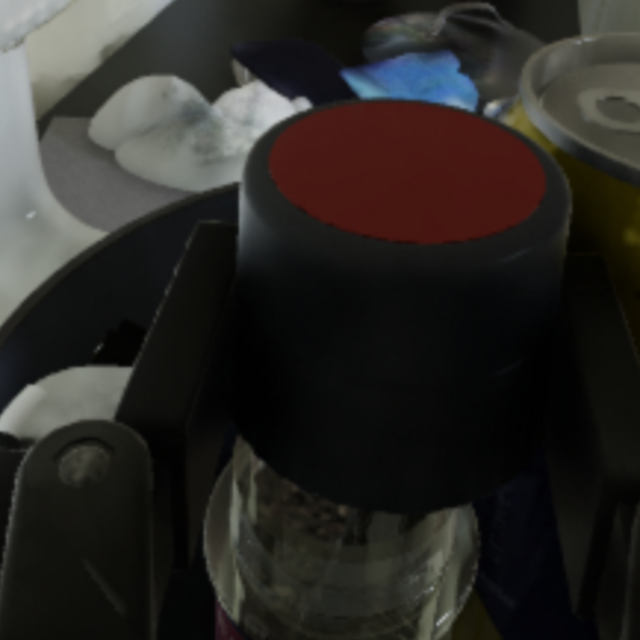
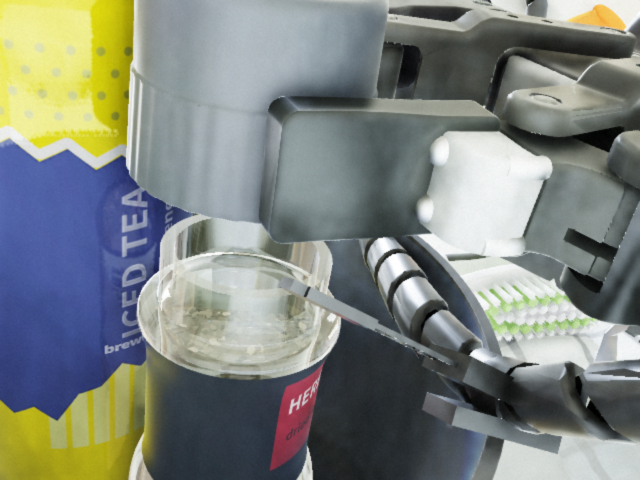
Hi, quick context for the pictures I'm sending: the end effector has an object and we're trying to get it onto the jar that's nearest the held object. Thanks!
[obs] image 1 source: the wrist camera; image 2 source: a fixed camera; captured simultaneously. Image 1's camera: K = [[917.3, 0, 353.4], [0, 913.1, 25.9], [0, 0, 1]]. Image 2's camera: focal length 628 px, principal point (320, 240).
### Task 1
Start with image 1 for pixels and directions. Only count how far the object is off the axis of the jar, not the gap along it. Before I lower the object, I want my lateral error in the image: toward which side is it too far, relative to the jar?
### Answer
The right.
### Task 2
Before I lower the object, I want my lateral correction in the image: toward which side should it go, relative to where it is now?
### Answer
The left.
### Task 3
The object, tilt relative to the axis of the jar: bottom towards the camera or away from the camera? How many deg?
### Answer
1° towards
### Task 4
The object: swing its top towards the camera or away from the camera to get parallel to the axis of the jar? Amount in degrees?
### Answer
1° towards
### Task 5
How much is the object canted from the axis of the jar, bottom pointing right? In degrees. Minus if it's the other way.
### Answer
1
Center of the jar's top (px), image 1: (348, 456)
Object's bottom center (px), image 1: (387, 378)
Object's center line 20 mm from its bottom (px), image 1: (398, 256)
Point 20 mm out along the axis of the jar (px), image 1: (358, 347)
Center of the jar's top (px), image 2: (248, 248)
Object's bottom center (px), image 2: (249, 166)
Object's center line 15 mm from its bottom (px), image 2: (256, 88)
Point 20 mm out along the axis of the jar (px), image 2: (259, 152)
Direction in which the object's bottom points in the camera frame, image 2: [-0.13, 0.86, 0.49]
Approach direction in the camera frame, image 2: [-0.15, 0.87, 0.47]
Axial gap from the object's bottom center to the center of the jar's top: 15.3 mm
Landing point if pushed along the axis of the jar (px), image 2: (242, 237)
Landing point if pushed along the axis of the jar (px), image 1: (378, 460)
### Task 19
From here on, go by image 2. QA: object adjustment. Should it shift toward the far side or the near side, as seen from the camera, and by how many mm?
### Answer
Near side, 4.1 mm
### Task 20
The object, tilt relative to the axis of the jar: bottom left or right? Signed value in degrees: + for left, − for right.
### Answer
-1
